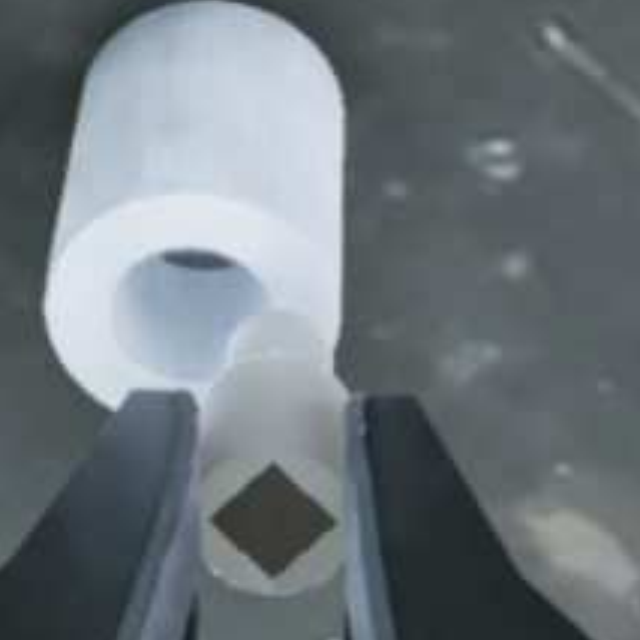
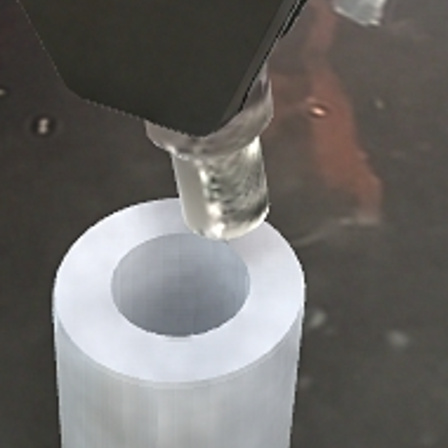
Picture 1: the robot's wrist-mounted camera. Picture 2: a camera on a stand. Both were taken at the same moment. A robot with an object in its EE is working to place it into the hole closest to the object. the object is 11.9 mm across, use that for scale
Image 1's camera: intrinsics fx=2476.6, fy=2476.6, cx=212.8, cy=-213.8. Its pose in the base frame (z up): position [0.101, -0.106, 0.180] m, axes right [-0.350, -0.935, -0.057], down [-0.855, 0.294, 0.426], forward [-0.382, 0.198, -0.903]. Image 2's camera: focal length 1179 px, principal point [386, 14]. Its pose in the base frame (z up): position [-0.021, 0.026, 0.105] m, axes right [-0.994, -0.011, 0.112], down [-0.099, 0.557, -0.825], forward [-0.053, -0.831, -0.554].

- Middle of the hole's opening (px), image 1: [191, 315]
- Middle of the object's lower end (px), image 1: [279, 355]
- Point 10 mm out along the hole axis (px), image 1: [182, 397]
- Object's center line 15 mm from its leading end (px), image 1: [275, 449]
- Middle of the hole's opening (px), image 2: [181, 282]
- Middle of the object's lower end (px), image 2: [227, 213]
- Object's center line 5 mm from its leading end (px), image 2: [220, 172]
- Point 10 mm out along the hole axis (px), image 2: [182, 205]
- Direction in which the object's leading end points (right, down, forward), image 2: [0.08, 0.87, 0.48]
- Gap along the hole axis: 3 mm
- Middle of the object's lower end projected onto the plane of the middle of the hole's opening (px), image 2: [226, 238]
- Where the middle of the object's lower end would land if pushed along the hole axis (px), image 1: [281, 329]
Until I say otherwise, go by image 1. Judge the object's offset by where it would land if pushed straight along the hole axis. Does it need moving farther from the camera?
No.
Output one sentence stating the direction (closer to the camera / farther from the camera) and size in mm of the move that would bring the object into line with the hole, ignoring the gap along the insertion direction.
Move it 1 mm closer to the camera.
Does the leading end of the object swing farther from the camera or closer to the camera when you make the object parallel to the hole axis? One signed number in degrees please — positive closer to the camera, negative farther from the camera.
12
